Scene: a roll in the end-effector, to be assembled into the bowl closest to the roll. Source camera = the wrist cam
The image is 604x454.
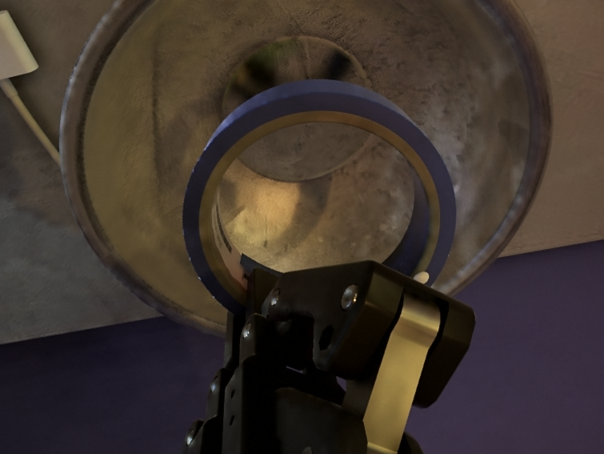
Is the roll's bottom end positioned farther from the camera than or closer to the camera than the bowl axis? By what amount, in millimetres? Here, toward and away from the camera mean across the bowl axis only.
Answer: 4 mm closer

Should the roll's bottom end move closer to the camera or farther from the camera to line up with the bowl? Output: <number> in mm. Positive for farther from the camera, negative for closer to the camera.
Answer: 4

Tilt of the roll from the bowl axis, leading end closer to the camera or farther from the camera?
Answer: Farther

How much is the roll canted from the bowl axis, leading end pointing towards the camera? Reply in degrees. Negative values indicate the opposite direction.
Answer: -12

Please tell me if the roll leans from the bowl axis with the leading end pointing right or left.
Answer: Right

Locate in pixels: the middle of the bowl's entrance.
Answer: [313, 192]

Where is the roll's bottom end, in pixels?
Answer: [316, 203]

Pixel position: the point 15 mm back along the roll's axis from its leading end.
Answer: [318, 220]

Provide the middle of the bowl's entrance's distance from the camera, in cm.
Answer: 21.1 cm

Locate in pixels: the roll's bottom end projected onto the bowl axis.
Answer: [317, 211]

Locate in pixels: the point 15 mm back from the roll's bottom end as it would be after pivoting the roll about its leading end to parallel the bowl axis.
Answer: [321, 227]

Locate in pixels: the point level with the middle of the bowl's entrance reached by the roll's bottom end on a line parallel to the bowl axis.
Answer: [313, 184]

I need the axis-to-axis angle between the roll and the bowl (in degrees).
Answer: 13
